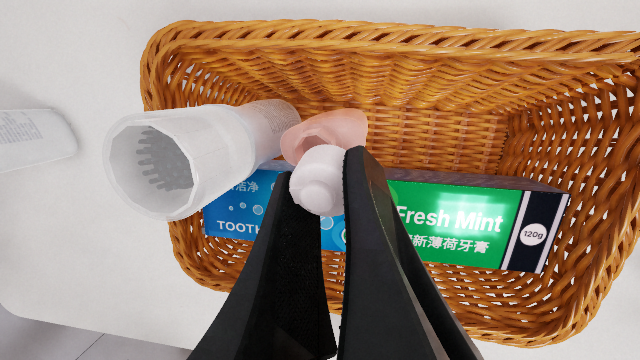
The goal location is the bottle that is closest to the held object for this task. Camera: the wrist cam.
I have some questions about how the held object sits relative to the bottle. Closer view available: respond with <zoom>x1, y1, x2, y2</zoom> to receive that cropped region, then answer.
<zoom>280, 100, 410, 230</zoom>
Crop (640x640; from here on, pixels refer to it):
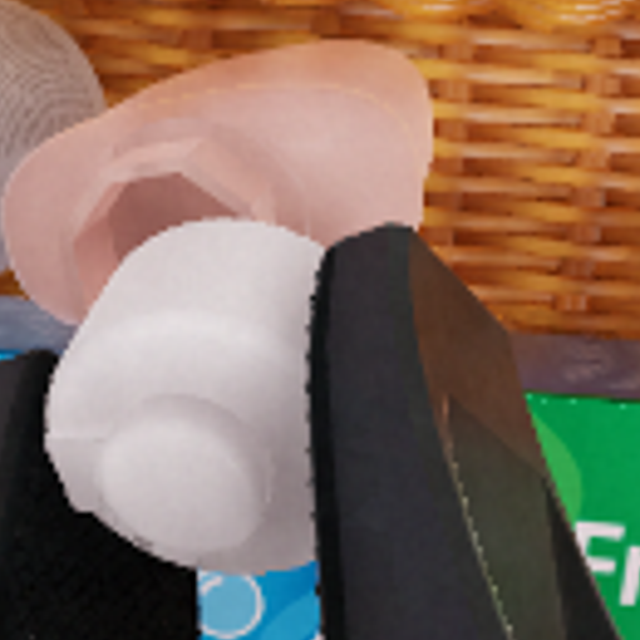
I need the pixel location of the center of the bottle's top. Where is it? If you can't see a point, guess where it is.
[162, 263]
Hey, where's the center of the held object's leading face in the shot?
[249, 347]
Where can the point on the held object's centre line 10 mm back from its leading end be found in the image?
[217, 422]
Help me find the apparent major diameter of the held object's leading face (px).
307
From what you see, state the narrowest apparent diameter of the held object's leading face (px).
240
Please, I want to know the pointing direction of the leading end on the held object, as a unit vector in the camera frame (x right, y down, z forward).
[0.27, -0.60, 0.75]
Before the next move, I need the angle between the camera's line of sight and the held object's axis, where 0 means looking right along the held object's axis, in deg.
38.5
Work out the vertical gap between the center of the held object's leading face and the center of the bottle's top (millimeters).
13.3
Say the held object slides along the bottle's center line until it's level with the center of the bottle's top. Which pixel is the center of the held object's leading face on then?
[267, 306]
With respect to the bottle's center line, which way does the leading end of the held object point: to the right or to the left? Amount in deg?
6.7° right
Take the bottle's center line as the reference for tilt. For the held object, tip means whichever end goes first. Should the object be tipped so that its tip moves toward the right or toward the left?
Its tip should move toward the left.
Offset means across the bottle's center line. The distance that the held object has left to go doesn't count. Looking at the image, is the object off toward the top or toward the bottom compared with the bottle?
It's off toward the bottom of the image.
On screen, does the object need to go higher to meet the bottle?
Yes
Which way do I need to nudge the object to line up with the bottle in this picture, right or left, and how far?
Left, 10.0 mm
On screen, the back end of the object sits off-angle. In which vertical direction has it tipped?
Down
